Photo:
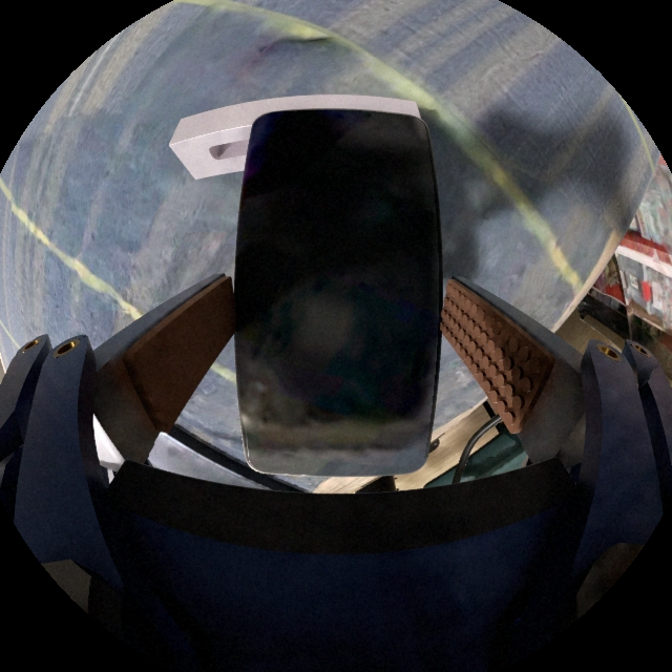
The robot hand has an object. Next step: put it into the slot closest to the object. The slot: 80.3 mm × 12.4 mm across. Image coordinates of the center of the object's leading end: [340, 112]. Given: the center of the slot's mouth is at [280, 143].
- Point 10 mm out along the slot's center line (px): [278, 156]
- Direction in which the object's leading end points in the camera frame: [0.01, -1.00, -0.10]
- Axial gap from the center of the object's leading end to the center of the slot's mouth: 3.1 mm
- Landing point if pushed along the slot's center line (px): [340, 109]
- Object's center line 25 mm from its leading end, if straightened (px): [341, 147]
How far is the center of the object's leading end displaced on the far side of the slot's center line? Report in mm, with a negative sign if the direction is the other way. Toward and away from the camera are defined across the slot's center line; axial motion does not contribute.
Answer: -26.6
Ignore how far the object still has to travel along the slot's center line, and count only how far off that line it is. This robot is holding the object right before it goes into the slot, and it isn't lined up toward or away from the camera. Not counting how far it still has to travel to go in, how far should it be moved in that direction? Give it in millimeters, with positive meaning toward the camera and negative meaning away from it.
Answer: -26.6 mm
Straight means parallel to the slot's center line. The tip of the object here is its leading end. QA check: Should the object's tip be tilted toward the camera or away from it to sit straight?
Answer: The tip should be tilted 9° away from the camera.
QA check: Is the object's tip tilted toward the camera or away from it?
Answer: The tip is tilted 9° toward the camera.
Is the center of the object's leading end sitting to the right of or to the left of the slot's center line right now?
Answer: Right
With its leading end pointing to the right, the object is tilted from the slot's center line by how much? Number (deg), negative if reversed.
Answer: -1
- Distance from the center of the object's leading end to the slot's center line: 38.3 mm
